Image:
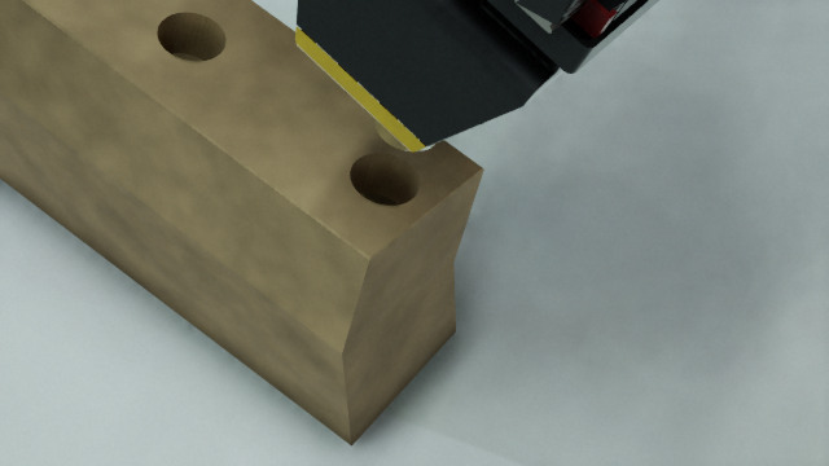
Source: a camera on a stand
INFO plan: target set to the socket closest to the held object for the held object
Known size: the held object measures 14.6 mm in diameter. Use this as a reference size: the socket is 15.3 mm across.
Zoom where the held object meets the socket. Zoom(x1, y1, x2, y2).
zoom(330, 70, 490, 230)
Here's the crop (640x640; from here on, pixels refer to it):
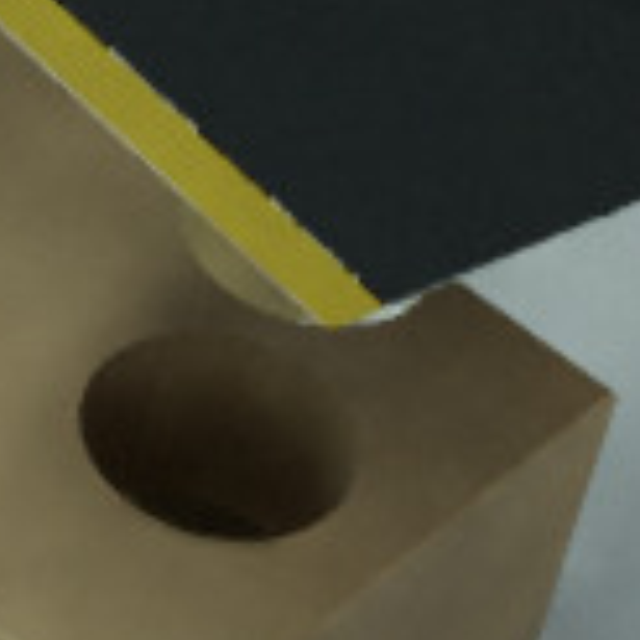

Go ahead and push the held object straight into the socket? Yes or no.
No. Shift the held object 1.6 mm left and 7.6 mm to the near side. Then slide it straight in.

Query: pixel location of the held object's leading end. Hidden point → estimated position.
(309,235)

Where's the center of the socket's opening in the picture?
(219,435)

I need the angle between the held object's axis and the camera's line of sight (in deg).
46°

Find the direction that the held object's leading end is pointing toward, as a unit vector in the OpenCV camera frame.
[-0.21, 0.67, 0.71]

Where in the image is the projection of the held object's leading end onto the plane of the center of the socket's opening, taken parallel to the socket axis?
(276,348)
